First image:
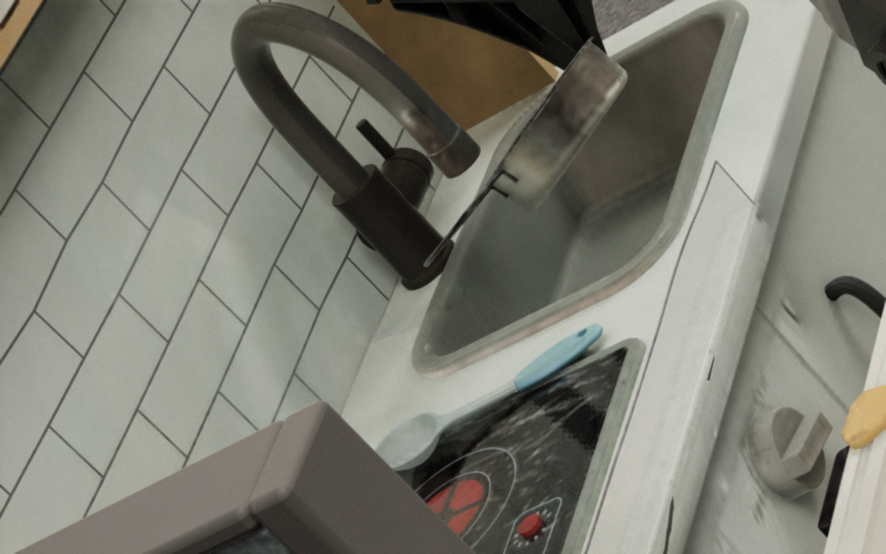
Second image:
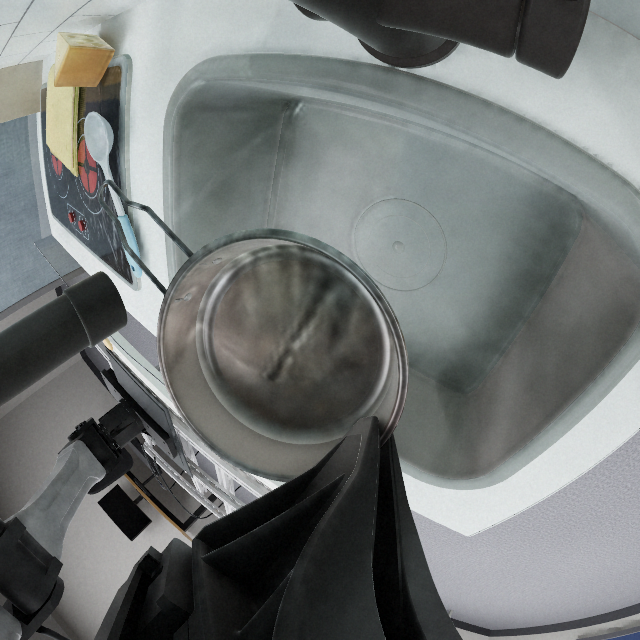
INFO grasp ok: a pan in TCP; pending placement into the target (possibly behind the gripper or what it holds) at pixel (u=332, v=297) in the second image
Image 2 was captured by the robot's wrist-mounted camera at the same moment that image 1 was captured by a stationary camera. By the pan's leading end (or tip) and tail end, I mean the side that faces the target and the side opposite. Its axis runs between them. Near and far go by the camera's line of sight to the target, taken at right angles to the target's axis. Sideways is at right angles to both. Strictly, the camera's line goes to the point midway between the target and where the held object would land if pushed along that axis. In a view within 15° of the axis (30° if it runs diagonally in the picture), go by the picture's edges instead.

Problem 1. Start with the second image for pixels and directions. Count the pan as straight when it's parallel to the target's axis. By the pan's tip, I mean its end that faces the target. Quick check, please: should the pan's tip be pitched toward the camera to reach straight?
Yes
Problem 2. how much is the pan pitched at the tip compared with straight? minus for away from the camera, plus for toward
-25.3°
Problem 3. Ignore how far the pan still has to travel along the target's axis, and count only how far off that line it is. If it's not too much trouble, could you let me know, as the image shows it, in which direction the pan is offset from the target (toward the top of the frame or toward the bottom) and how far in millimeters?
Toward the bottom of the frame, 4.0 mm
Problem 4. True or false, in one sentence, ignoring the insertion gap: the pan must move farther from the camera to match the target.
False, it must not move farther from the camera.
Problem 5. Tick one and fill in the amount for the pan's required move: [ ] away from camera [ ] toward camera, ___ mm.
Toward camera, 21.7 mm
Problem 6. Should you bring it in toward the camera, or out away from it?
In toward the camera
